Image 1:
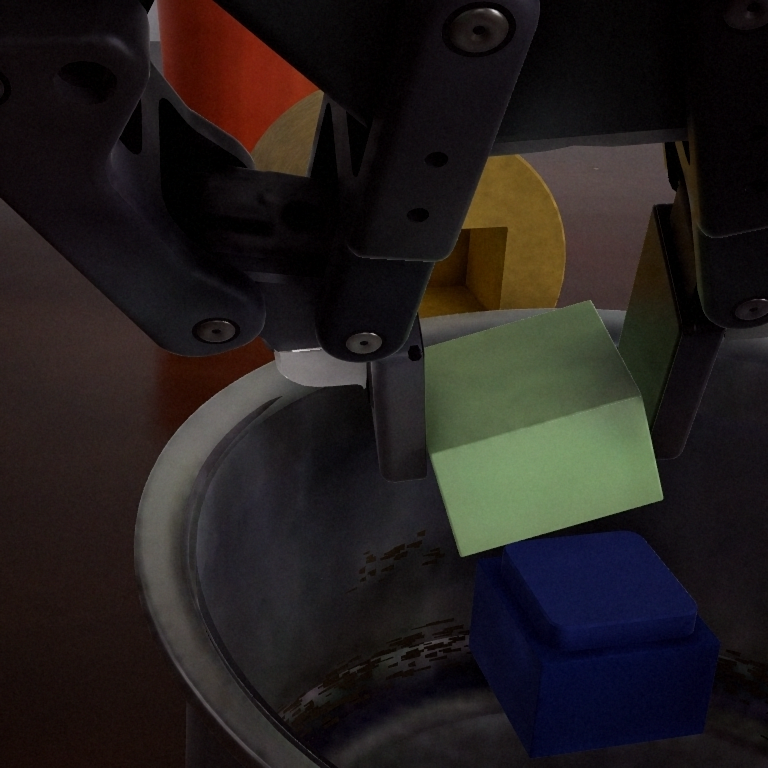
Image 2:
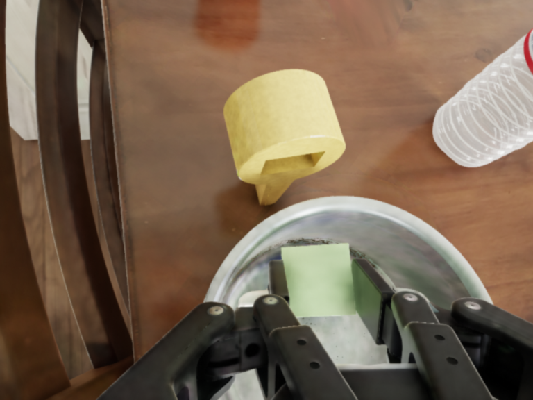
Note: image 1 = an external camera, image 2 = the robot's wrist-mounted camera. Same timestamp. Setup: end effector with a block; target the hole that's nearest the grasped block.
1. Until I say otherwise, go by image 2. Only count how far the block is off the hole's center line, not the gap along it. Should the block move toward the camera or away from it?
away
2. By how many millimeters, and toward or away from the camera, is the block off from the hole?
2.7 mm toward the camera.
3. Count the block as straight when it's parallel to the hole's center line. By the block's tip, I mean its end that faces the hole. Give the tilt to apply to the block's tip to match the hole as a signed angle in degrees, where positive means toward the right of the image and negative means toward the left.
-11°
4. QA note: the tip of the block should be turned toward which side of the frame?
Left
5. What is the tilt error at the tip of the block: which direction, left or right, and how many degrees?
Right, 11°
